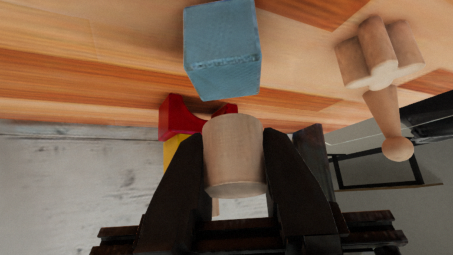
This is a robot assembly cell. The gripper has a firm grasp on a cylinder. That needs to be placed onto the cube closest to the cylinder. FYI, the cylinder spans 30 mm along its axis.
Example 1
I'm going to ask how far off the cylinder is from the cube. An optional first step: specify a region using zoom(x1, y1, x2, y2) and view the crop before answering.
zoom(110, 10, 300, 200)
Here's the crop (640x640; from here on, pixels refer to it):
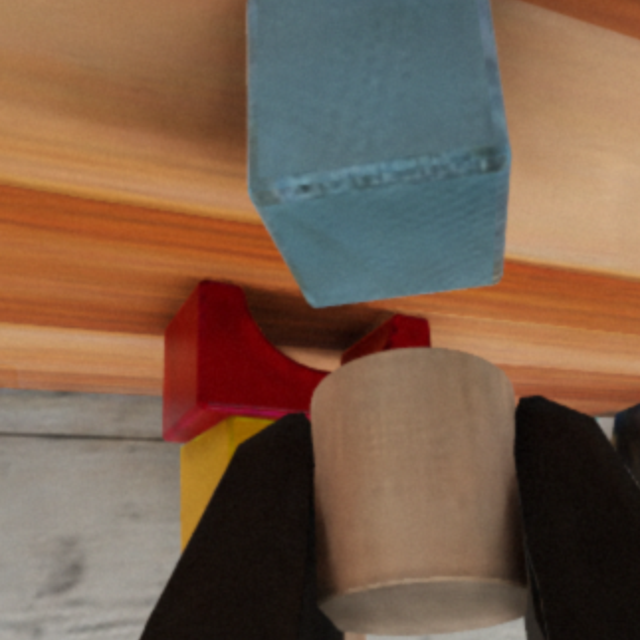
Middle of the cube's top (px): [393, 249]
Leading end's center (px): [411, 400]
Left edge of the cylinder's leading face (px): [312, 408]
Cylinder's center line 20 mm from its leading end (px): [421, 534]
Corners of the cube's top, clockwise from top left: [241, 199], [512, 159], [506, 287], [309, 312]
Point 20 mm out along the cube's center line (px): [406, 401]
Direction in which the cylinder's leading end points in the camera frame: [-0.05, -0.87, 0.49]
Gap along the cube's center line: 14.2 mm
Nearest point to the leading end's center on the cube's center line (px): [402, 355]
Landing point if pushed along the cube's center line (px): [403, 310]
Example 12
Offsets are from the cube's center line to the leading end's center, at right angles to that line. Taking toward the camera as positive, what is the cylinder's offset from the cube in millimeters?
-18.6 mm
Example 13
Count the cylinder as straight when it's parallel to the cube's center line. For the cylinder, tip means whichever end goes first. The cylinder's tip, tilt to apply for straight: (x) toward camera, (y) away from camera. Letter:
x
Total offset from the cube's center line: 18.6 mm
